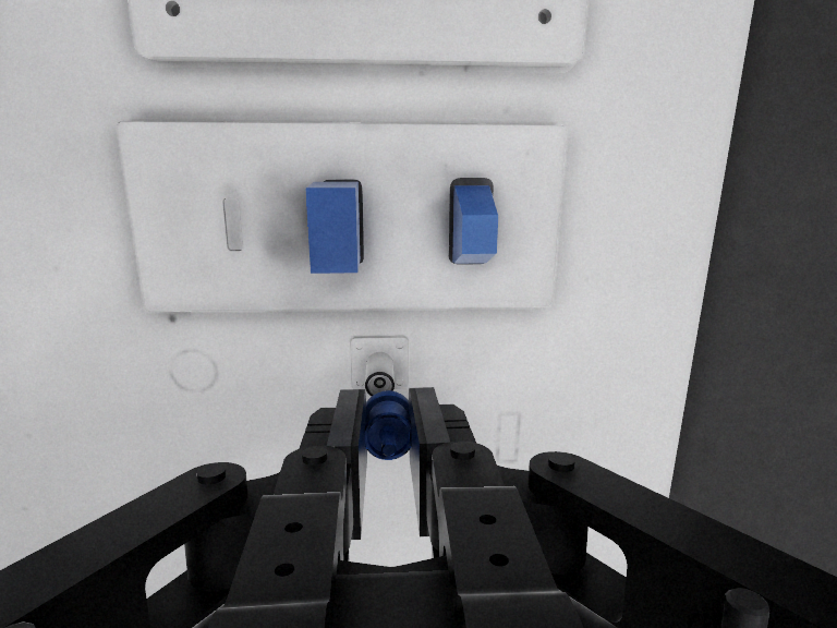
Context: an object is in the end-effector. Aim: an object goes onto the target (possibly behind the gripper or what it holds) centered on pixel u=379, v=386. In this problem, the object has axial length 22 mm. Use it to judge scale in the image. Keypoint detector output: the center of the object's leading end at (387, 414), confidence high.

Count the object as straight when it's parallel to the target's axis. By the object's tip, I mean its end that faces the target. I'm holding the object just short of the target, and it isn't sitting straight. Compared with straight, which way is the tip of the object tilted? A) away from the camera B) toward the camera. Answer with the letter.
A
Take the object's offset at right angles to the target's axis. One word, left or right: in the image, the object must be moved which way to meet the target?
left
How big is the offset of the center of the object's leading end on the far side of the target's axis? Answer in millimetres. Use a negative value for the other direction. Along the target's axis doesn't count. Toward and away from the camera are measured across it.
7.1
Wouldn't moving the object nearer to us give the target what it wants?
Yes
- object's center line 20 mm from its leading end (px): (388, 445)
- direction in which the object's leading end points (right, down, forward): [-0.06, -0.22, 0.97]
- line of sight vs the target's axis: 25°
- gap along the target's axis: 3.4 mm
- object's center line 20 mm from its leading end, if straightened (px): (388, 452)
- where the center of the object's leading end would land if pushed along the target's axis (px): (387, 408)
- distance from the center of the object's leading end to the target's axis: 7.4 mm
